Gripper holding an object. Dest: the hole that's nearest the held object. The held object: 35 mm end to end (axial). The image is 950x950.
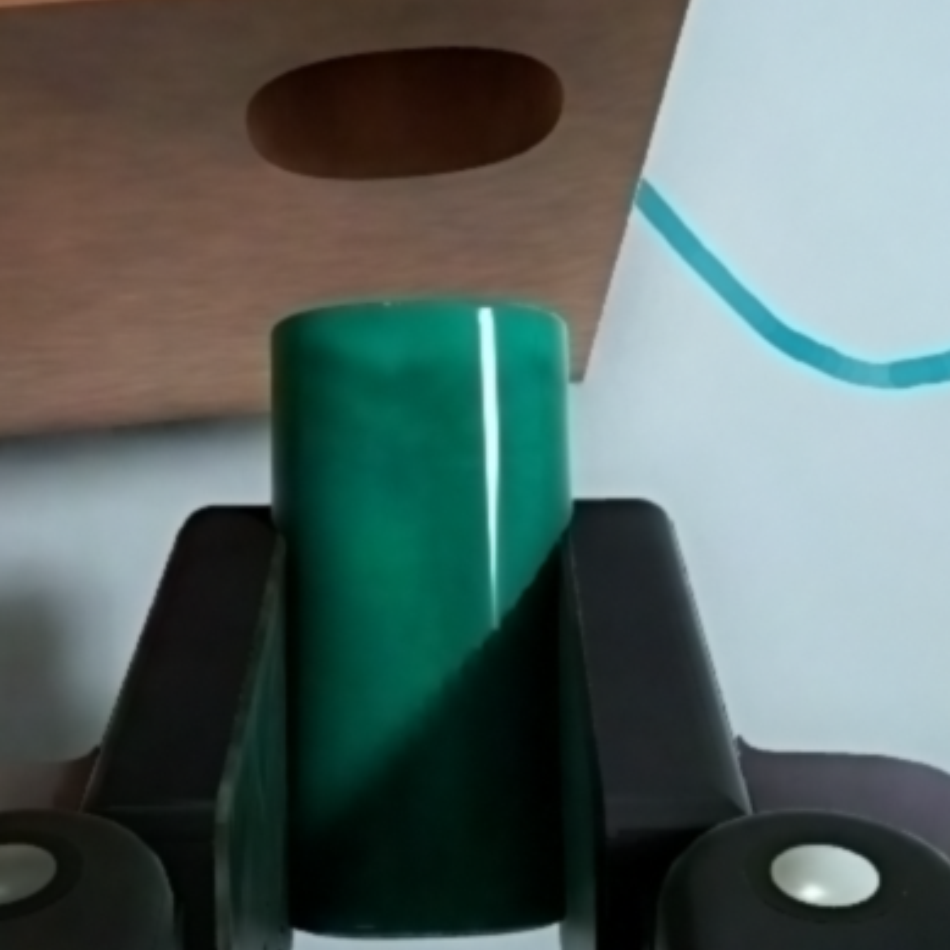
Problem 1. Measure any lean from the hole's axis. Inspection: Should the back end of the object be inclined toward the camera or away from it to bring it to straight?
The back end should be inclined 5° toward the camera.
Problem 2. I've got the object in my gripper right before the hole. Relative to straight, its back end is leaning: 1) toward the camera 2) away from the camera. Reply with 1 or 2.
2
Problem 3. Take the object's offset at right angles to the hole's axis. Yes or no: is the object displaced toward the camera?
No
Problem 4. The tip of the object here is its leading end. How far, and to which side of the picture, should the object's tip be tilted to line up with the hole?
4° to the left
